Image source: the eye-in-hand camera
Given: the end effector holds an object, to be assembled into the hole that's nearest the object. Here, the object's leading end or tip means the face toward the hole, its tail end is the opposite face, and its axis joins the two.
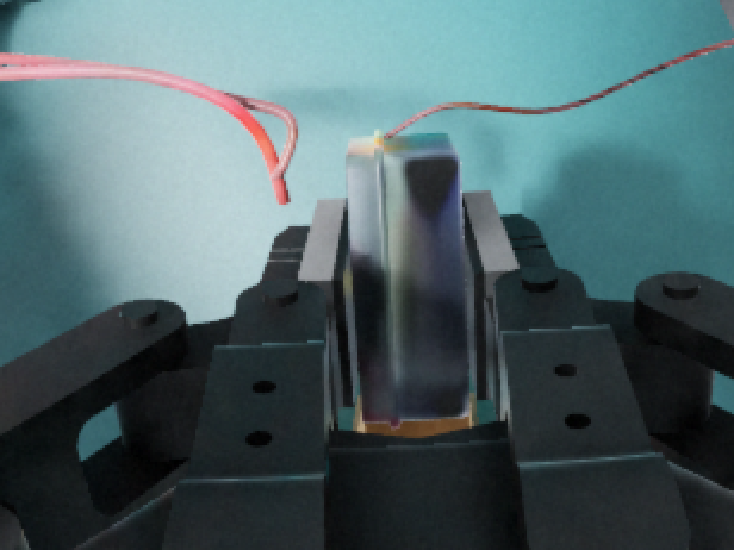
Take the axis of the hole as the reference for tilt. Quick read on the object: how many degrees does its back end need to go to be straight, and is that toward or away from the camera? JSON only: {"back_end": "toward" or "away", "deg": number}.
{"back_end": "toward", "deg": 2}
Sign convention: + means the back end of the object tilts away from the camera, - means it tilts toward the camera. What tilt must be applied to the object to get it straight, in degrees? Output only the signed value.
-2
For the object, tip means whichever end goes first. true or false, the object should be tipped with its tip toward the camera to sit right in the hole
false
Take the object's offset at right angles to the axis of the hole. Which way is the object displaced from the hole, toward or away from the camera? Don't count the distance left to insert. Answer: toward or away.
toward
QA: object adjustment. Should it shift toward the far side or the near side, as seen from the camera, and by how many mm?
Far side, 5.4 mm
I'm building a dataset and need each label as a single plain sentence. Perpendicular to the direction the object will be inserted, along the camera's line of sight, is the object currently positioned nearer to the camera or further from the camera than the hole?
It is positioned nearer to the camera.
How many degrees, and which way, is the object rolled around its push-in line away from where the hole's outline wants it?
3° counterclockwise.
